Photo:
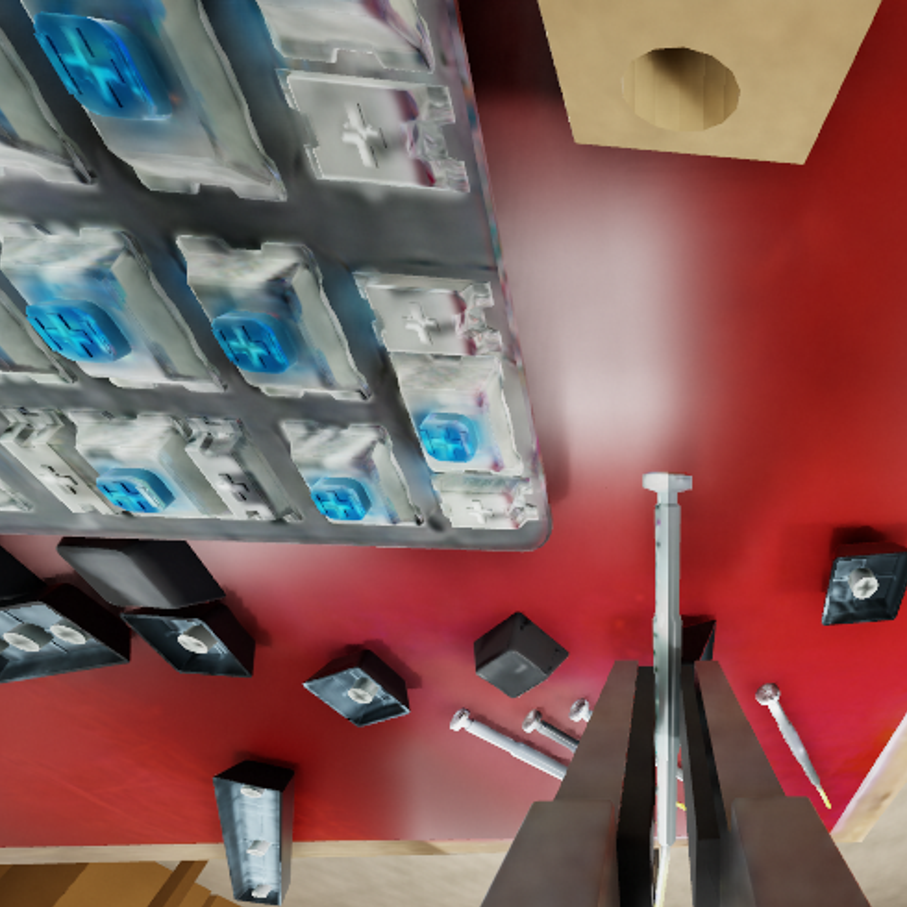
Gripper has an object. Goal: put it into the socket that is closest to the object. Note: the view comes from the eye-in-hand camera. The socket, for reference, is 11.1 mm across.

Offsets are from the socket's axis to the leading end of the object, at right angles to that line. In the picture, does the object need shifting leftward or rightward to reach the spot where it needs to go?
It needs shifting rightward.
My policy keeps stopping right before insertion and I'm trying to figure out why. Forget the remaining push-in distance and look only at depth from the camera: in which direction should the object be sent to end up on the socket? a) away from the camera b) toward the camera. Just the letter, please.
b
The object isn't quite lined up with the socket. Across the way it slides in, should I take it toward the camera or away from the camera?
toward
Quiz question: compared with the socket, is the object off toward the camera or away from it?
Away from it
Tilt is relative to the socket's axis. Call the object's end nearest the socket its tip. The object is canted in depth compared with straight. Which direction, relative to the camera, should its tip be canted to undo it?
Toward the camera
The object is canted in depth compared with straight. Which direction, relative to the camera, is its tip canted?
Away from the camera
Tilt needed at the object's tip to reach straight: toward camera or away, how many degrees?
Toward, 3°
